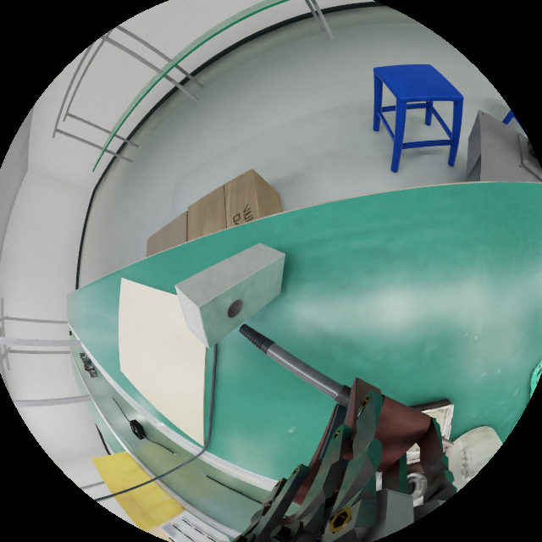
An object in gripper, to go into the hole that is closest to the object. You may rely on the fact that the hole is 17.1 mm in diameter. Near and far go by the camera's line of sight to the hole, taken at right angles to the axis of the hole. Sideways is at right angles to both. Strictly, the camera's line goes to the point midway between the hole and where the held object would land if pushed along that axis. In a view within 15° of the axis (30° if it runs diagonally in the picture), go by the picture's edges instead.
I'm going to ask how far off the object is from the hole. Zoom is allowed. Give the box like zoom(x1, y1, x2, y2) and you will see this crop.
zoom(200, 280, 300, 380)
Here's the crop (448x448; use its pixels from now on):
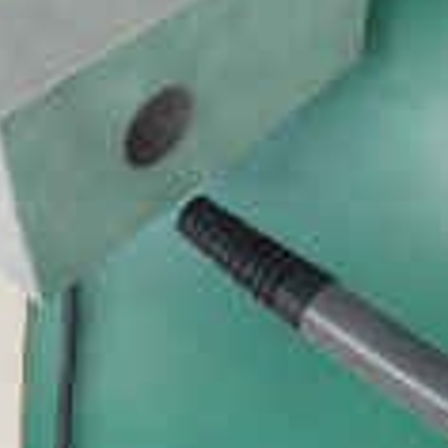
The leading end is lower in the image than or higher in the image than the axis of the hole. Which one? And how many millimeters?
Lower, 9.4 mm
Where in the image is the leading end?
(188, 211)
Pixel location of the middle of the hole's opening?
(159, 128)
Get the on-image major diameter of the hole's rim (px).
91 px
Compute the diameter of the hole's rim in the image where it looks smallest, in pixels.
48 px
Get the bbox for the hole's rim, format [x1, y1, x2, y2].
[125, 89, 190, 166]
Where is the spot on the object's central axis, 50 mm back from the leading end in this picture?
(410, 369)
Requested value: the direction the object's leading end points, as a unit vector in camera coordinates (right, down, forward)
[-0.77, -0.40, 0.49]
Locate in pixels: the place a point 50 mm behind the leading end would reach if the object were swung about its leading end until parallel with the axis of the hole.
(412, 367)
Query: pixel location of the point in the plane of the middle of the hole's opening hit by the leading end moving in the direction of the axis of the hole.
(135, 171)
